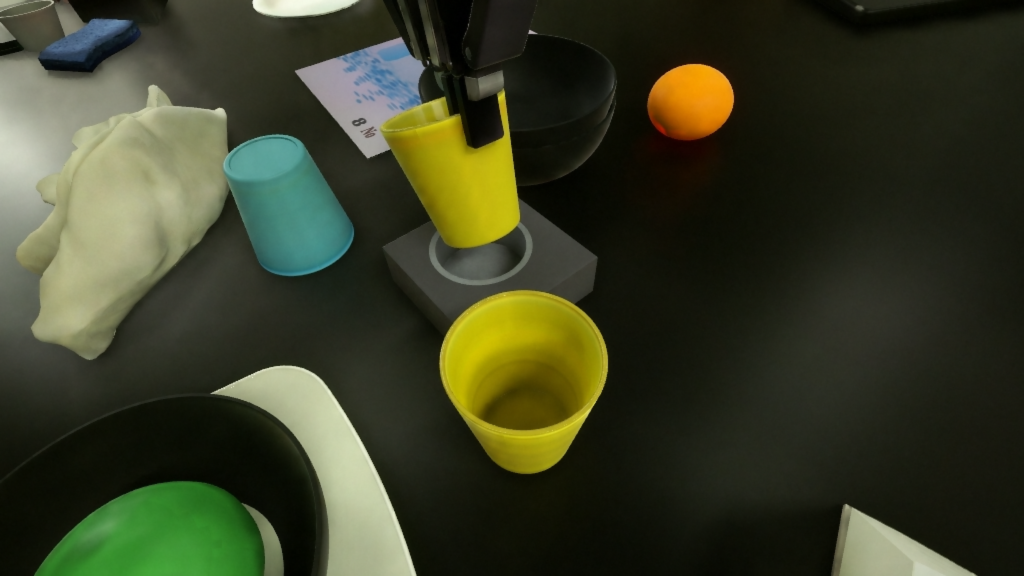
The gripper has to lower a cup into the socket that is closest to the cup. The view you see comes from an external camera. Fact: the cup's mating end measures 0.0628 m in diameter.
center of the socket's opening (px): (480, 245)
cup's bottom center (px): (482, 228)
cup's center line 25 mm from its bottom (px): (470, 195)
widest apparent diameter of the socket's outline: 91 px
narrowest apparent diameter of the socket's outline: 65 px
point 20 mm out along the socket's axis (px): (478, 224)
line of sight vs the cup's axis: 67°
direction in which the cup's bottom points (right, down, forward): [0.26, 0.82, 0.51]
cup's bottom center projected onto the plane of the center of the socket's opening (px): (483, 240)
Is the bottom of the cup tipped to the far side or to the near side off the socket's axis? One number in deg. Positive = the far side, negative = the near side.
-20
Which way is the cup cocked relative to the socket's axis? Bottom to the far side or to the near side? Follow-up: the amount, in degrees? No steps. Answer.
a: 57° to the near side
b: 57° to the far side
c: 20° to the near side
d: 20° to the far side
c
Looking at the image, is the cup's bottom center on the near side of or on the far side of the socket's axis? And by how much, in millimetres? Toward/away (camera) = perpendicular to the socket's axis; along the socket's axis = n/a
4.9 mm to the far side
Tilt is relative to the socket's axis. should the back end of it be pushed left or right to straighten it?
right
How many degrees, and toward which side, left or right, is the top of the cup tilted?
11 degrees, left
